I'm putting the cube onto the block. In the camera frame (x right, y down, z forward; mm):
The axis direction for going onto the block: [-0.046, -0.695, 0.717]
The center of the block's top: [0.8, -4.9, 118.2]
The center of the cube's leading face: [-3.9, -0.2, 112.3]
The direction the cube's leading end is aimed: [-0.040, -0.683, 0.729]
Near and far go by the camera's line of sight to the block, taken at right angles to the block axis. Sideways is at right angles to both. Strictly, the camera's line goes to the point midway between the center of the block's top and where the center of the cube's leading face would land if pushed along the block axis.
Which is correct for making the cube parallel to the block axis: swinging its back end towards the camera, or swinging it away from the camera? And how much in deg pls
Away, 1 degree

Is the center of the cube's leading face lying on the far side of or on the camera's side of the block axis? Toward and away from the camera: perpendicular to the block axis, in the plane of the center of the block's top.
Camera's side

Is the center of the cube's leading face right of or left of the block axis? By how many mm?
Left, 5.0 mm
